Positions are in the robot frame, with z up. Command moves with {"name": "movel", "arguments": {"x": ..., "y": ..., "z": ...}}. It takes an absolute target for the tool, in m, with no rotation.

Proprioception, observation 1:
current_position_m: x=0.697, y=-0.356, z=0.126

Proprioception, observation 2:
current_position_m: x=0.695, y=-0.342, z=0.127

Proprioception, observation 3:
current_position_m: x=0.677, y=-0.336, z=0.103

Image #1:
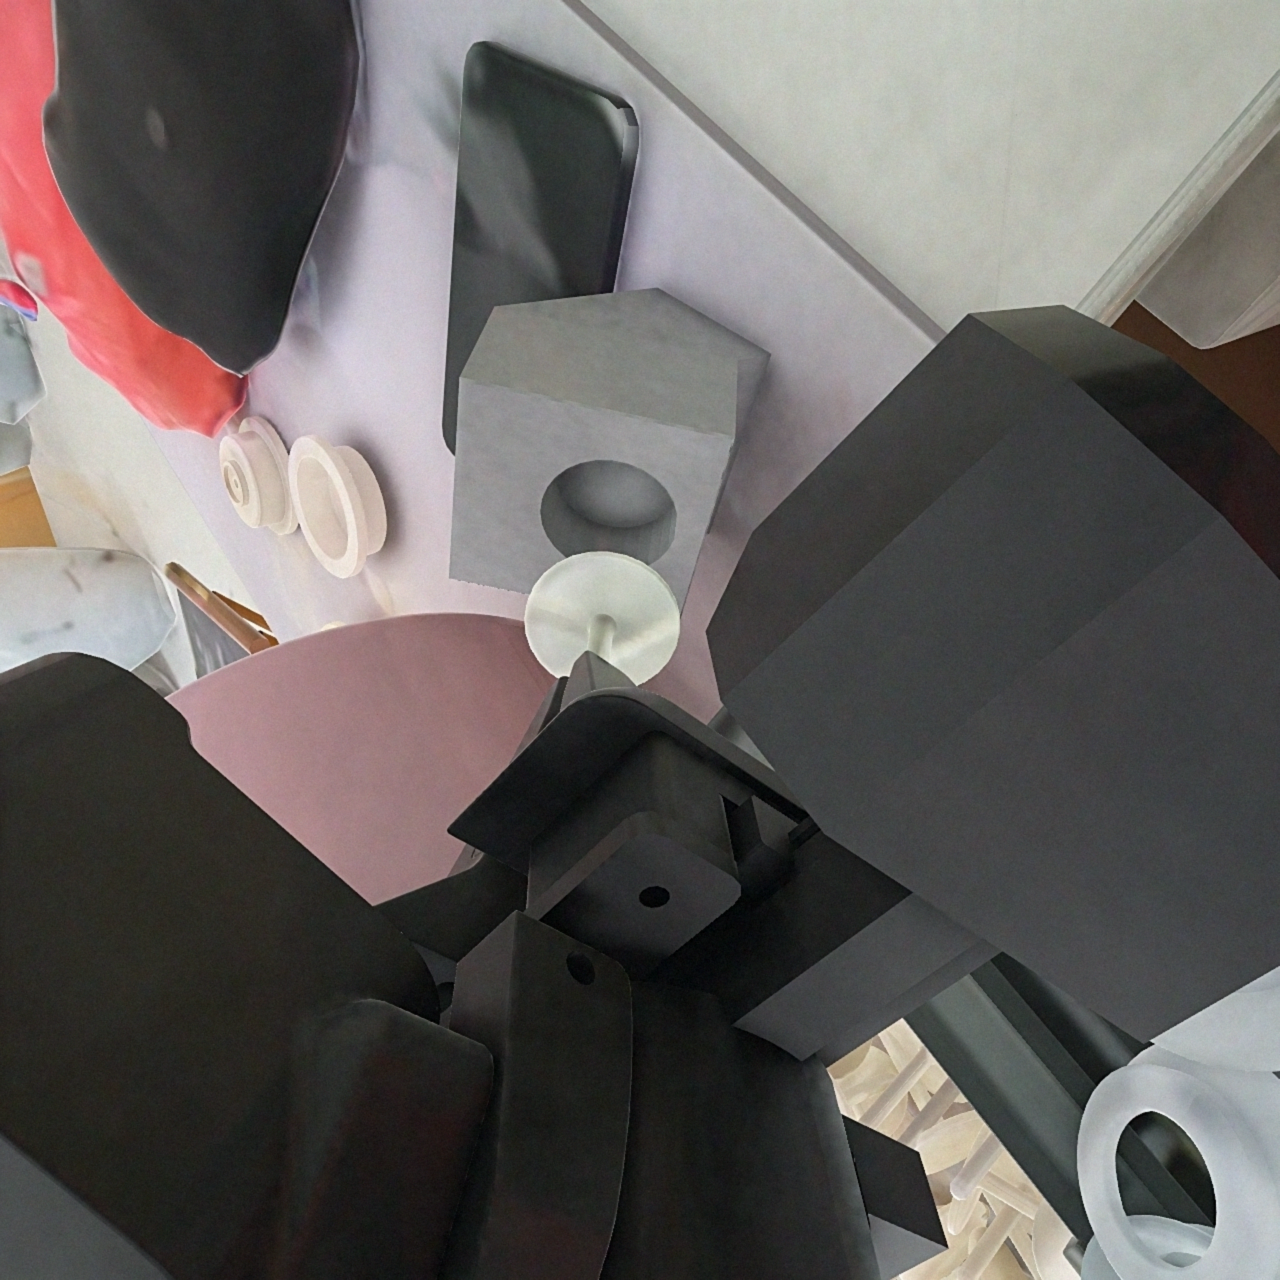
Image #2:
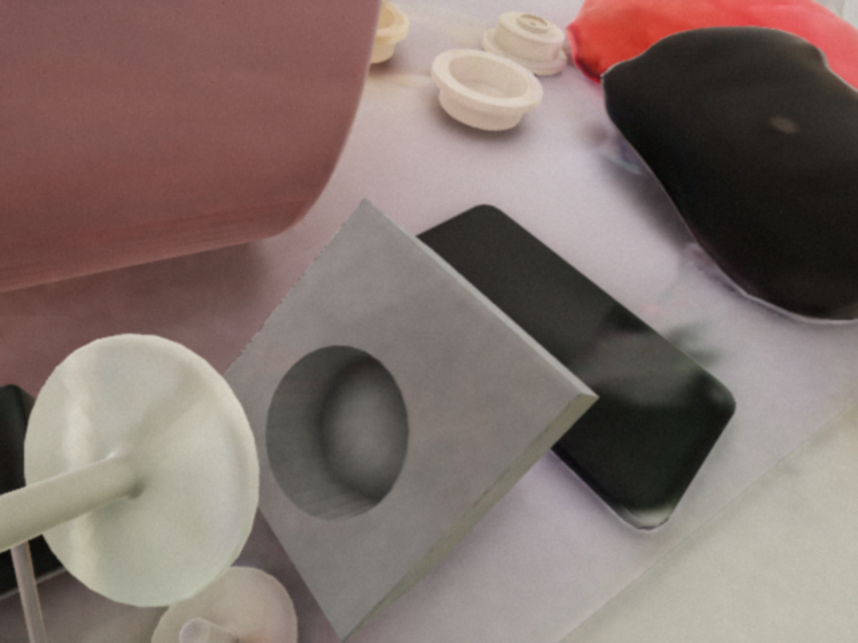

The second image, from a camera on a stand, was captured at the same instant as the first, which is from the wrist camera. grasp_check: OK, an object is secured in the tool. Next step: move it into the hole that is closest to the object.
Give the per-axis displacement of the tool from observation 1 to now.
x=-0.020, y=0.020, z=-0.023
